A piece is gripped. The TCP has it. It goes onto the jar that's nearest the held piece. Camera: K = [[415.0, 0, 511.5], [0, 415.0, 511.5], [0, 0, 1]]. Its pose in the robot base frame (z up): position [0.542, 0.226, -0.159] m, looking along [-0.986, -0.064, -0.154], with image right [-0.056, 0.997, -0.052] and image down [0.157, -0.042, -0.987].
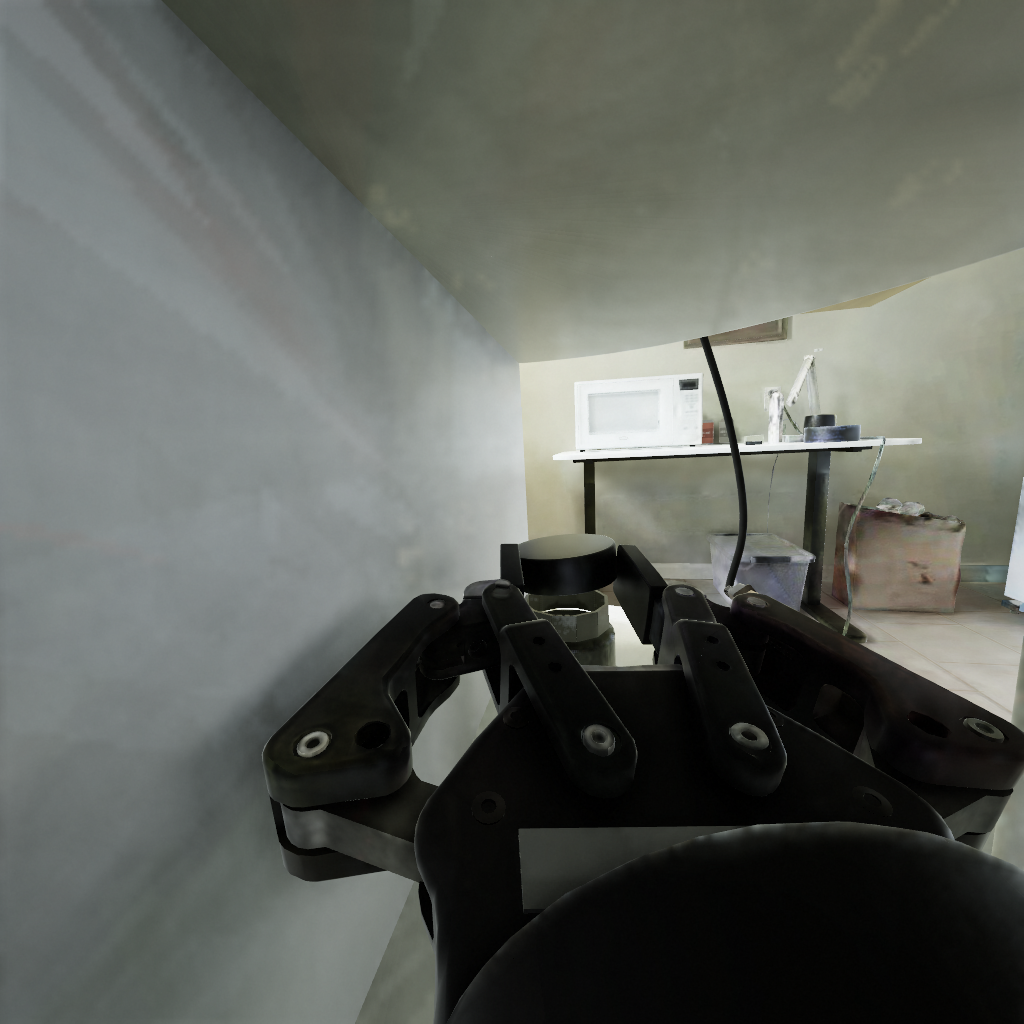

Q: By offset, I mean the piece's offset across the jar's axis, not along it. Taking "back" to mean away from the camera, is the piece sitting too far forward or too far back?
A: too far forward
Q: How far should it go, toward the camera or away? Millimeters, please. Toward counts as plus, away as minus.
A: -10 mm
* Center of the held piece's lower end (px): (564, 578)
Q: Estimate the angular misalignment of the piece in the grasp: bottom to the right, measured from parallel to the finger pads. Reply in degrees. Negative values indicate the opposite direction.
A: 8
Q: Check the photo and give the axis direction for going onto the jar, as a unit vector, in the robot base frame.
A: [0.00, 0.00, -1.00]
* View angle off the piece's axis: 72°
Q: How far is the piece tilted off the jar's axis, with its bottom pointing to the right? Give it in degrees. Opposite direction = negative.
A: 4
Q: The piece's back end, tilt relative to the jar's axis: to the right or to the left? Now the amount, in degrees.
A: 4° left
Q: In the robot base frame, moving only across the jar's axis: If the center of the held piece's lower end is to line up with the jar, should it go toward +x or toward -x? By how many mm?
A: 10 mm -x
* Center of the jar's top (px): (565, 599)
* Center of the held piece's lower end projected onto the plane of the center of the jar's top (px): (565, 607)
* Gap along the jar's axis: 13 mm
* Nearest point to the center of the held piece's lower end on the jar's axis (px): (564, 571)
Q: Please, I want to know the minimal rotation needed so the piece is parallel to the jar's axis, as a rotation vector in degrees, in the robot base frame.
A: [-4, 0, 0]
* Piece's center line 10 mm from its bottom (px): (561, 555)
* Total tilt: 4°
